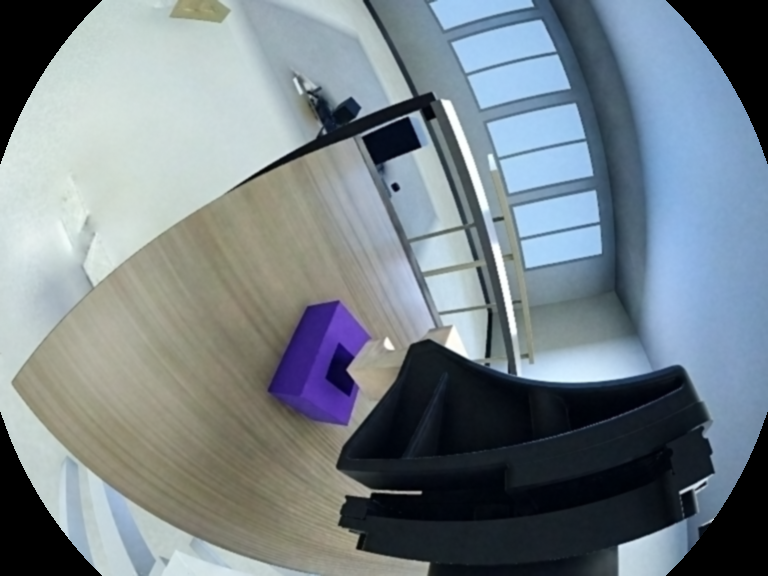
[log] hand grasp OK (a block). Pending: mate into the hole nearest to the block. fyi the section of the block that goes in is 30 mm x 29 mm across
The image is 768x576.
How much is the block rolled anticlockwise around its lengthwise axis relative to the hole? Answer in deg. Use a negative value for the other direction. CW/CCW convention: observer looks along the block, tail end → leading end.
-17
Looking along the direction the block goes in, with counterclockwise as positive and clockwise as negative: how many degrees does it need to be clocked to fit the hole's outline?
17°
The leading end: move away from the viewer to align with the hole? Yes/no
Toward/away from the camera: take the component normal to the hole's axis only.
yes
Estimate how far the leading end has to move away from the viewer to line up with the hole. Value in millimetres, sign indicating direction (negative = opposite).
9.2
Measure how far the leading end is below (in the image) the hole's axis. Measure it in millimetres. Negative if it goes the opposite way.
0.5
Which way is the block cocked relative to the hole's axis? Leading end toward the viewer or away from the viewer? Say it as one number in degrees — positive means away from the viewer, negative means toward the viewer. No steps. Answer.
8
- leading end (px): (368, 370)
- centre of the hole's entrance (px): (344, 370)
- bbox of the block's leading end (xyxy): [345, 339, 388, 401]
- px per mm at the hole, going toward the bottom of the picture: 1.4
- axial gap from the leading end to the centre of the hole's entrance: 27.3 mm
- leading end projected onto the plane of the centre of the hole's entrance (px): (336, 370)
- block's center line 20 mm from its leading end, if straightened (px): (395, 369)
